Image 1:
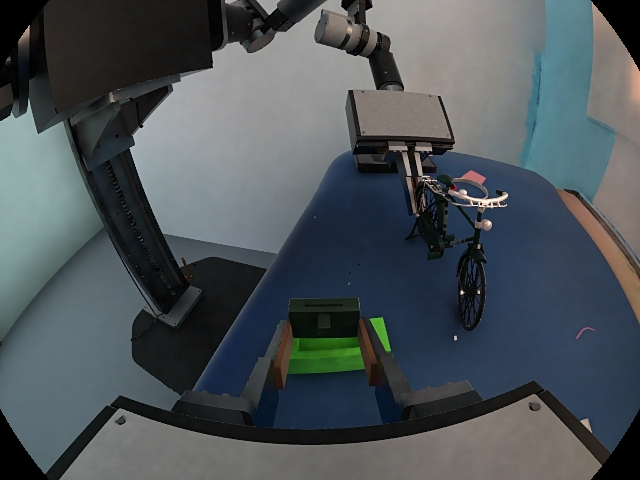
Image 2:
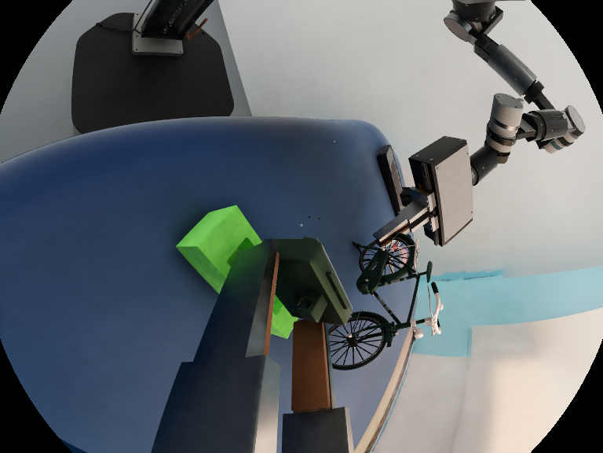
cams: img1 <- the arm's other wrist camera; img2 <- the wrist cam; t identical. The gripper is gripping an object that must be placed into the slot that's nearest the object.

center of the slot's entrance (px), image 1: (329, 339)
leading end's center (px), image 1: (325, 330)
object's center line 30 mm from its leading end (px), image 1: (323, 303)
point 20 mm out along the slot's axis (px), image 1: (329, 324)
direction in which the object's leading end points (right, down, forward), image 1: [0.04, 0.78, 0.62]
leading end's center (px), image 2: (279, 280)
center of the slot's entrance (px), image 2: (262, 279)
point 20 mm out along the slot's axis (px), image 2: (290, 282)
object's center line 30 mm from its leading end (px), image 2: (334, 286)
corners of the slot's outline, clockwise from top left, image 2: (246, 236), (290, 292), (276, 316), (225, 261)
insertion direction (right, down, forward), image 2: [-0.79, 0.08, 0.61]
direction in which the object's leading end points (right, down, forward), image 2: [-0.79, 0.08, 0.61]
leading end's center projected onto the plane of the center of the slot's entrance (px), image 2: (258, 278)
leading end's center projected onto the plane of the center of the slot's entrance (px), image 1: (325, 340)
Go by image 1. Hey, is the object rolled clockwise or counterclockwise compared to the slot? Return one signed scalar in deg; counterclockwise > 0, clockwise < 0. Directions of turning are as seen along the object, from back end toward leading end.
-3
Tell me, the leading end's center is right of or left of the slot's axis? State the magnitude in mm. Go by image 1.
left, 2.7 mm
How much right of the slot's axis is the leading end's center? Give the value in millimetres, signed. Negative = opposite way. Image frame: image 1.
-2.7
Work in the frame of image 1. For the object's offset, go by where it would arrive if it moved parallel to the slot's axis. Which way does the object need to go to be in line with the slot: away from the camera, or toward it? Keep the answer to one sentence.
It needs to go away from the camera.
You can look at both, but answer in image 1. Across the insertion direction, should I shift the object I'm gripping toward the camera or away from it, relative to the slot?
I should shift it away from the camera.
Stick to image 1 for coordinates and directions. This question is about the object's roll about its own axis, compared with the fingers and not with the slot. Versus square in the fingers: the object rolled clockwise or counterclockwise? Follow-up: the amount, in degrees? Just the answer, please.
clockwise, 2°
